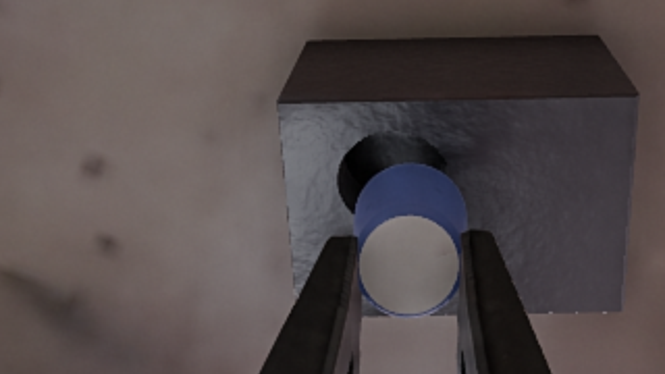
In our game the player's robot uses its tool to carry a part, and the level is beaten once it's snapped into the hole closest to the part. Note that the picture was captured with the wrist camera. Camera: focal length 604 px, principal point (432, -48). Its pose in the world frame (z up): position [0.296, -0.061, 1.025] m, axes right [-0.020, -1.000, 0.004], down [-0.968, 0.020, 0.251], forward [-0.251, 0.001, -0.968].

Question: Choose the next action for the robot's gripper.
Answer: Swing the part's rear end 14° to the far side, pivoting on its leading end. Shift the part 3.6 mm left and 2.0 mm to the near side. Then push it straight in.
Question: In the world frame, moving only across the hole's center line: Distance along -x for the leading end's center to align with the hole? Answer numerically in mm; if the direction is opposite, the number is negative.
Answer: -2.4
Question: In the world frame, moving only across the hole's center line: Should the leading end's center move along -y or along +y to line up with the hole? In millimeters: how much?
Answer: 3.3 mm +y
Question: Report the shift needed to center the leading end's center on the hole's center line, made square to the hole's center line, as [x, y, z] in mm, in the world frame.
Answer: [2.4, 3.3, 0.0]
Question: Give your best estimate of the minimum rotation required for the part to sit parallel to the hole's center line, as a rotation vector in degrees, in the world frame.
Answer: [-1, -14, 0]
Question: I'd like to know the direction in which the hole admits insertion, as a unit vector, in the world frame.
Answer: [0.00, 0.00, -1.00]
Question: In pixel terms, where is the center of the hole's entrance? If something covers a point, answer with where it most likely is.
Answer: (393, 181)
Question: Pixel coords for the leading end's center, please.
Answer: (410, 218)
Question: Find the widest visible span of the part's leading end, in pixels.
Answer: 113
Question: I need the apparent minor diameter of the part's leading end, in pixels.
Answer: 111
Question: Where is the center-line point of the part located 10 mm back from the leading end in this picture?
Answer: (409, 246)
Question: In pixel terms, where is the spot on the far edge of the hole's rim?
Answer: (390, 229)
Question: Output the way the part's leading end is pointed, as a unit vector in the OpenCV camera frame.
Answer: [-0.02, -0.02, 1.00]
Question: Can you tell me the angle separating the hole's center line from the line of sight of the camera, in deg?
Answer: 35
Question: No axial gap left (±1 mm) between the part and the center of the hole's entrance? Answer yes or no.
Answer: no
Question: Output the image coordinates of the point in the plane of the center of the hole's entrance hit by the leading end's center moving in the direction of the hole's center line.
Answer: (411, 192)
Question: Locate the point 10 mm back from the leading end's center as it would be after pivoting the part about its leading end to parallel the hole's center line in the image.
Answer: (408, 260)
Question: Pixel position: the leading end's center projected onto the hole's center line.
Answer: (391, 206)
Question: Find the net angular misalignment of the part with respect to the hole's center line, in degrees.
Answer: 14
